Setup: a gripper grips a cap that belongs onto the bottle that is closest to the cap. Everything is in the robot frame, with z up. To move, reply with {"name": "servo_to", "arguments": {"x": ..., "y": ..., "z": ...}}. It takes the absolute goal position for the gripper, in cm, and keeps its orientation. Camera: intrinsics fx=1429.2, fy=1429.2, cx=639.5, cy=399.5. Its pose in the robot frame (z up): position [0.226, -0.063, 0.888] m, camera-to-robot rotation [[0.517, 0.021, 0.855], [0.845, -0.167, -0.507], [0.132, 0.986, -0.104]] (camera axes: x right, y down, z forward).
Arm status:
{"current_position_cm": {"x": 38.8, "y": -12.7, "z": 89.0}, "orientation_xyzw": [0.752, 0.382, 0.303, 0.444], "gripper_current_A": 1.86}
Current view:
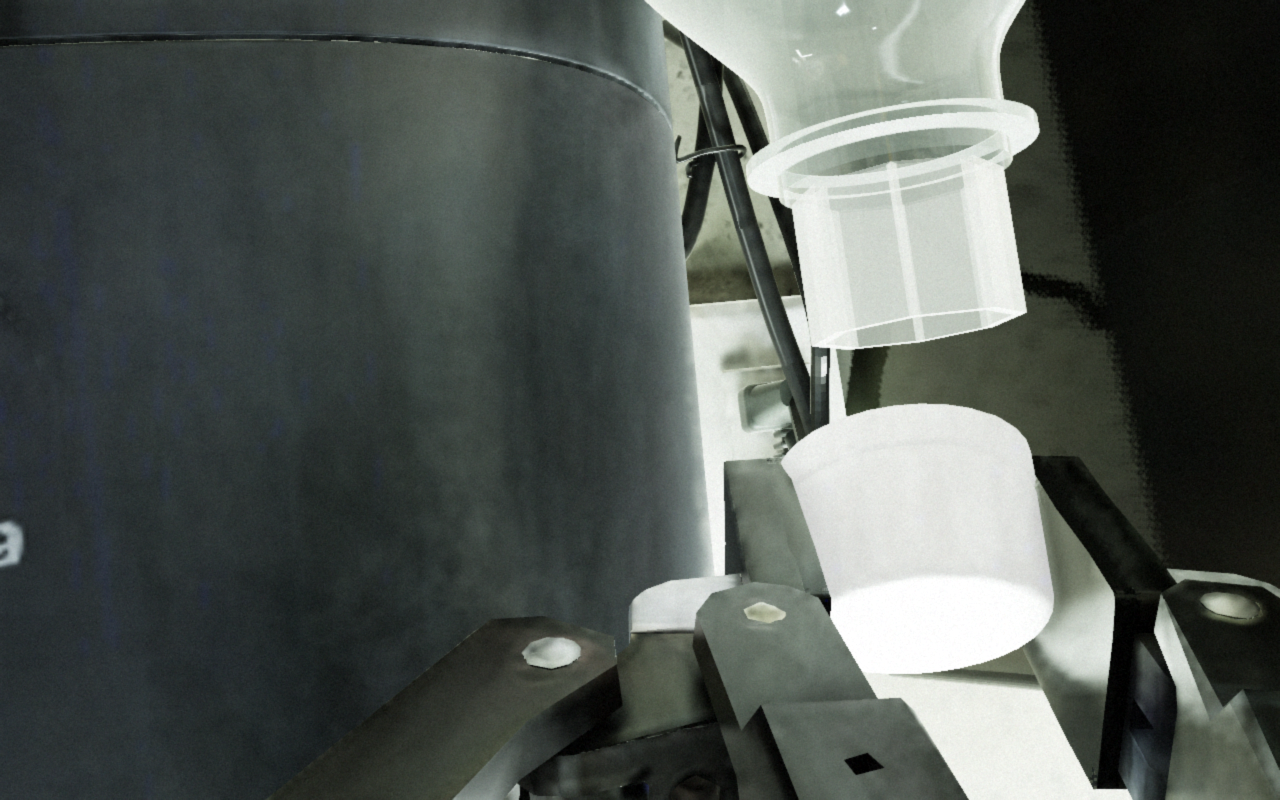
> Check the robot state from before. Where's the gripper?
{"x": 38.8, "y": -12.7, "z": 89.0}
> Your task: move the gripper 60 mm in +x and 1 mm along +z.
{"name": "servo_to", "arguments": {"x": 44.8, "y": -12.7, "z": 89.1}}
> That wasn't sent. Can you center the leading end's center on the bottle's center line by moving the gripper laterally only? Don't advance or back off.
{"name": "servo_to", "arguments": {"x": 38.4, "y": -12.1, "z": 89.0}}
